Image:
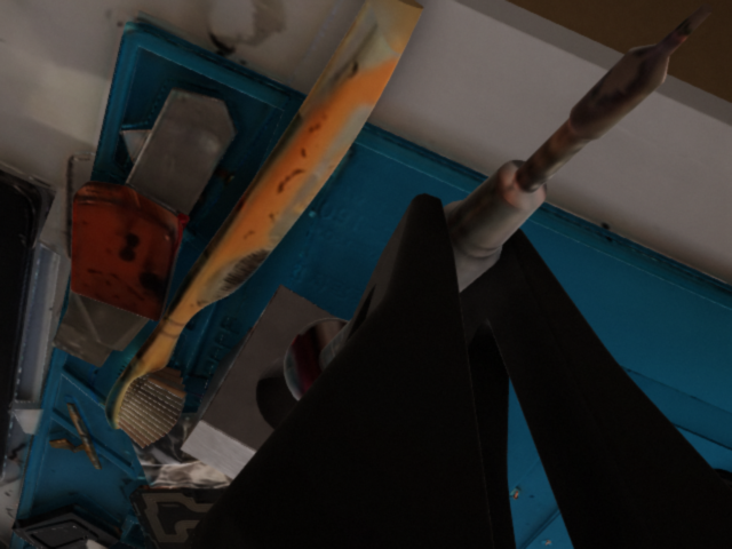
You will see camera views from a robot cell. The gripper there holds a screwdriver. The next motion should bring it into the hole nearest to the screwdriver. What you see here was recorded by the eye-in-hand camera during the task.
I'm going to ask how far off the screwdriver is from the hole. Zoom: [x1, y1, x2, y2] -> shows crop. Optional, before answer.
[130, 269, 410, 549]
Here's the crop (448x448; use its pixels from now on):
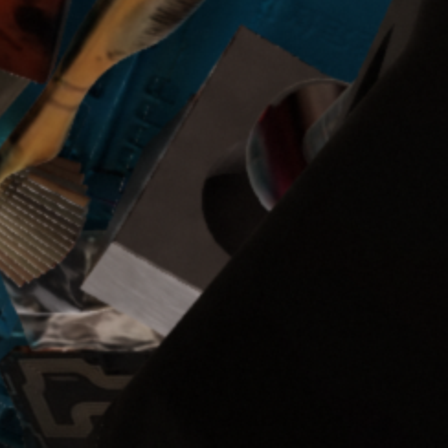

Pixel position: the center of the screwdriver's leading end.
[317, 161]

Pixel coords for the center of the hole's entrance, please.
[268, 201]

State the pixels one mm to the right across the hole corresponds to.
5.7

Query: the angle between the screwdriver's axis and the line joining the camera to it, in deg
20°

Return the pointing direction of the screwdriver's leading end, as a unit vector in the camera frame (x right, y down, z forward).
[-0.29, 0.34, 0.89]

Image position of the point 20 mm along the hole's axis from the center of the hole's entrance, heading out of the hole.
[296, 176]

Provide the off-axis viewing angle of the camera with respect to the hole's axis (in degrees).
17°

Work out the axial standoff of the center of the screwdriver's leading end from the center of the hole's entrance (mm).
52.1 mm

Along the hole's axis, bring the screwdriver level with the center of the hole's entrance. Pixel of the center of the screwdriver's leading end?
[239, 230]

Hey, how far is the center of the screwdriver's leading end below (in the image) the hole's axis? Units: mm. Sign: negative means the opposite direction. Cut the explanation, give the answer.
5.2

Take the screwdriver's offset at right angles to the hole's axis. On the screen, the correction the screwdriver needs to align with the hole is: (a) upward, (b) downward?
(a) upward

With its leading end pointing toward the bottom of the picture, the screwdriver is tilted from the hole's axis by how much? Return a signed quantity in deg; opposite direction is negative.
1

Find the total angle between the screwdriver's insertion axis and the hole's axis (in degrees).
1°
